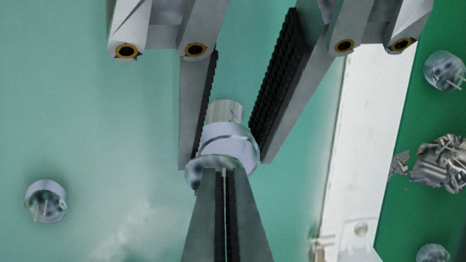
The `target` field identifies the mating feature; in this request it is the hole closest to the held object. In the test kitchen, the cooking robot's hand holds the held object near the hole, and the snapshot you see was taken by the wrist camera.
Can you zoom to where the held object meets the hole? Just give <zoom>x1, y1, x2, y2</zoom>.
<zoom>140, 100, 280, 240</zoom>
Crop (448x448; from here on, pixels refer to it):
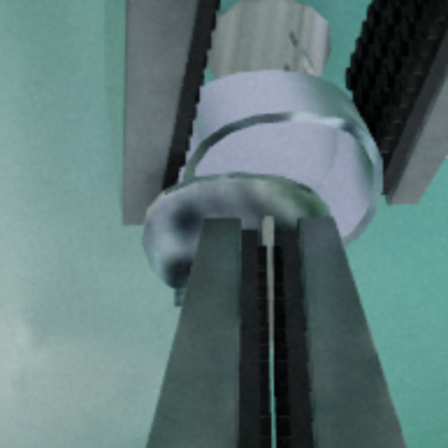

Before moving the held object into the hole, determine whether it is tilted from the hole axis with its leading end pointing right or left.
right

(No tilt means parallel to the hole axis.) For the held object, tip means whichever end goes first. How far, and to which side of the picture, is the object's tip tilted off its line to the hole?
12.9° to the right

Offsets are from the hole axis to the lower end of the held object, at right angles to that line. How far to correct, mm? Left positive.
-7.3 mm

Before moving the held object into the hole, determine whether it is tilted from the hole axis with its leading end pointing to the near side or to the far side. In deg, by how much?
near side, 4.4°

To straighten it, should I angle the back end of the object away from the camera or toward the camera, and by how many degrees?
Toward the camera, 4.4 degrees

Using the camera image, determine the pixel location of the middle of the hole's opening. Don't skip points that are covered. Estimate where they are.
x=283, y=189

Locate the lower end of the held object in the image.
x=239, y=235

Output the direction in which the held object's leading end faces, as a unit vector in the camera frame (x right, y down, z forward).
[-0.03, -0.58, 0.81]

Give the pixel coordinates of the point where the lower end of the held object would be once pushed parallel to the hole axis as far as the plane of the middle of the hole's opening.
x=229, y=208
